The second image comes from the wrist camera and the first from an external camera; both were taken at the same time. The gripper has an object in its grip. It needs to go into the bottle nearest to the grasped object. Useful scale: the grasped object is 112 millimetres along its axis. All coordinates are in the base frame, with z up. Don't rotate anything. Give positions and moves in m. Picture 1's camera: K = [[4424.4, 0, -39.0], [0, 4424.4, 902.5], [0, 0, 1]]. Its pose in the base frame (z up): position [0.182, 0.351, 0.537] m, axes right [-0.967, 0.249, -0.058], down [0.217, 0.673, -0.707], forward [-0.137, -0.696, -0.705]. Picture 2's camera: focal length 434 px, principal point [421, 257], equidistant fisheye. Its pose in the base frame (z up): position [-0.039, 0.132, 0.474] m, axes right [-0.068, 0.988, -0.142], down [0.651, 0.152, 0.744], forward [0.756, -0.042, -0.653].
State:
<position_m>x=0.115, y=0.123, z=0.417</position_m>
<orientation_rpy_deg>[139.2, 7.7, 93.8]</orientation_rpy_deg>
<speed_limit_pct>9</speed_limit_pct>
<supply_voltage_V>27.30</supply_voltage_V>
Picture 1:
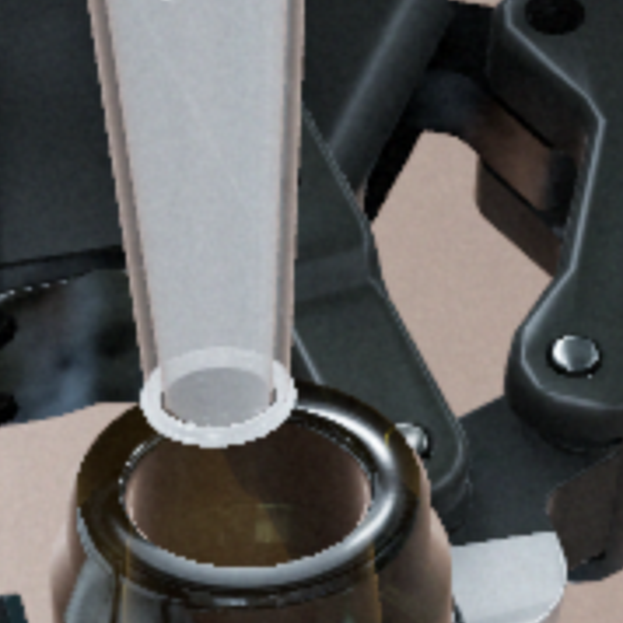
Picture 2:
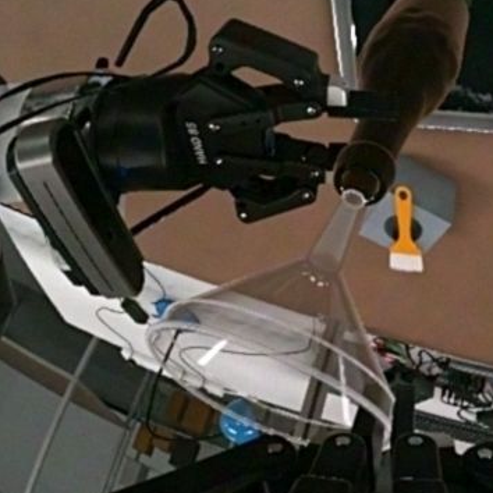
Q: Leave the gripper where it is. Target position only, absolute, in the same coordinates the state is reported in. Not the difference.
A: x=0.115, y=0.123, z=0.417

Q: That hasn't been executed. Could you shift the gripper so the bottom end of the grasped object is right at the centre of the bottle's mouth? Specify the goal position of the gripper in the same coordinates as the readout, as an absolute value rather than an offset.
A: x=0.113, y=0.124, z=0.409
